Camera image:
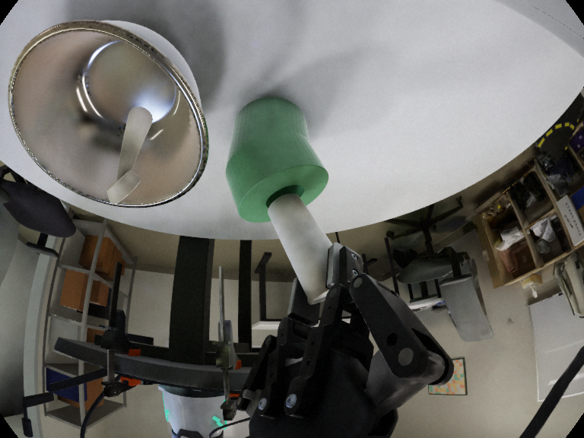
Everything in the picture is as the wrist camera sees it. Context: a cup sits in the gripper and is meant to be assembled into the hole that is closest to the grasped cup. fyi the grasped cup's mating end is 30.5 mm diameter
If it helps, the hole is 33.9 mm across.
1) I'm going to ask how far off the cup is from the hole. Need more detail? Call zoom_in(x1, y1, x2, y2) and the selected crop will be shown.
zoom_in(230, 170, 370, 310)
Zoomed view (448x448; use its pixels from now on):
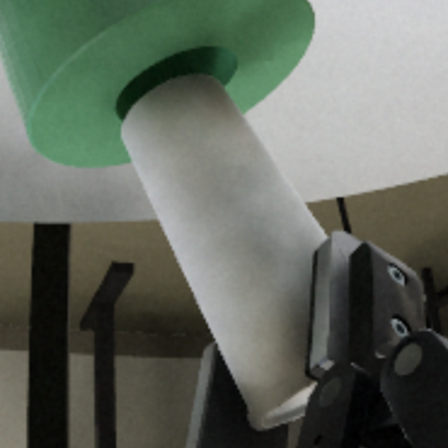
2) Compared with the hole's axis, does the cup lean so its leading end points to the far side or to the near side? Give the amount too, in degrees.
Far side, 8°
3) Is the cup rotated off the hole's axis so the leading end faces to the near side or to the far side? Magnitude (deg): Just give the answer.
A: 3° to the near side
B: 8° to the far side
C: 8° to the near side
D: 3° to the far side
B
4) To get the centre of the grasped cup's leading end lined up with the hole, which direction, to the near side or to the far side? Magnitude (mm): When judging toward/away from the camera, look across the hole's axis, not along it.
Far side, 1 mm
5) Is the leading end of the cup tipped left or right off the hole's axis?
Left
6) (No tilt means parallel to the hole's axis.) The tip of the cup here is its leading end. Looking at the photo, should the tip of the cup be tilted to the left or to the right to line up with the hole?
To the right.
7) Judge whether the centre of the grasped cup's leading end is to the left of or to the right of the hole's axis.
Left
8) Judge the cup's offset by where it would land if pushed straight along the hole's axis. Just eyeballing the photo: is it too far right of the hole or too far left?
It's too far left.
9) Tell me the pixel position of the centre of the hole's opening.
[177, 87]
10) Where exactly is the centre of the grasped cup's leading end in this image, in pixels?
[172, 112]
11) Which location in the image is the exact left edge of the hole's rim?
[117, 116]
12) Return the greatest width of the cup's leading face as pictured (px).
114 px
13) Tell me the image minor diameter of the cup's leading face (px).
60 px
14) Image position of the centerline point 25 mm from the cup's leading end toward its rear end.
[217, 191]
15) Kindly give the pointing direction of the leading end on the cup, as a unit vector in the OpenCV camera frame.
[-0.44, -0.77, 0.47]
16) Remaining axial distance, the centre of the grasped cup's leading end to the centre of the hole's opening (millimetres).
6 mm
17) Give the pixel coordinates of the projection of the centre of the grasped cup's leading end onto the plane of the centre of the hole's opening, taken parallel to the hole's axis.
[163, 92]
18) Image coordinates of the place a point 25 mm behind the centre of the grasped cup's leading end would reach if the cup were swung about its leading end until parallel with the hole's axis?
[213, 199]
